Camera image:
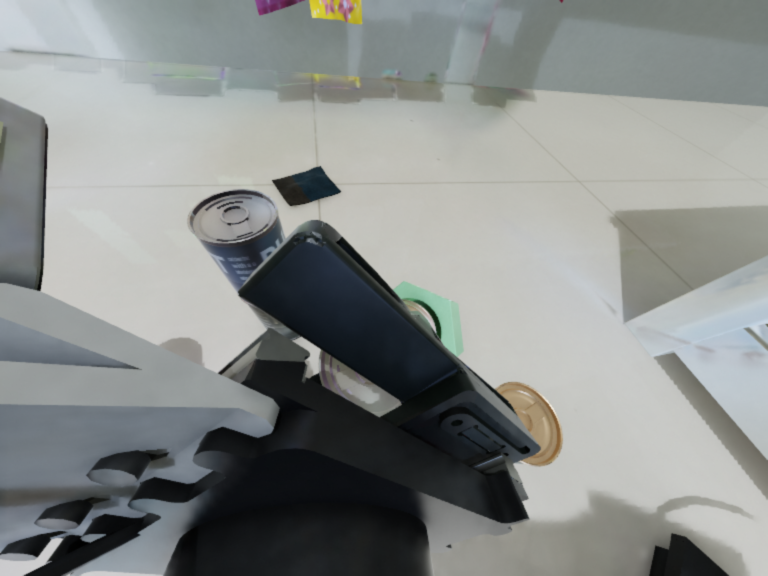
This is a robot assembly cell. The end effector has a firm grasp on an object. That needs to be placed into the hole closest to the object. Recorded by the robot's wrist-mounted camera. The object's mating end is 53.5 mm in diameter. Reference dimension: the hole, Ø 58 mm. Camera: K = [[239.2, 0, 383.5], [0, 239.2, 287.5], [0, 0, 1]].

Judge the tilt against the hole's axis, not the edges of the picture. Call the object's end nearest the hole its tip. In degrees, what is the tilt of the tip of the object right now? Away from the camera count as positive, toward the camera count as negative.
+5°

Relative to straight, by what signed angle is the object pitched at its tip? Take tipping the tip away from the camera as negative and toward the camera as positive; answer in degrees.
-5°
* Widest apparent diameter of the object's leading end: 67 px
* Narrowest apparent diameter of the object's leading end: 61 px
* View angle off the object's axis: 20°
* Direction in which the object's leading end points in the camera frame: [0.31, -0.08, 0.95]

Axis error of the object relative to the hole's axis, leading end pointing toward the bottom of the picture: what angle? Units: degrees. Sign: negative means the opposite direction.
-12
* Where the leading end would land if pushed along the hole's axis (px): [408, 331]
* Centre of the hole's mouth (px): [407, 331]
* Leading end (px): [403, 331]
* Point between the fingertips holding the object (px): [379, 333]
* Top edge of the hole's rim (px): [402, 298]
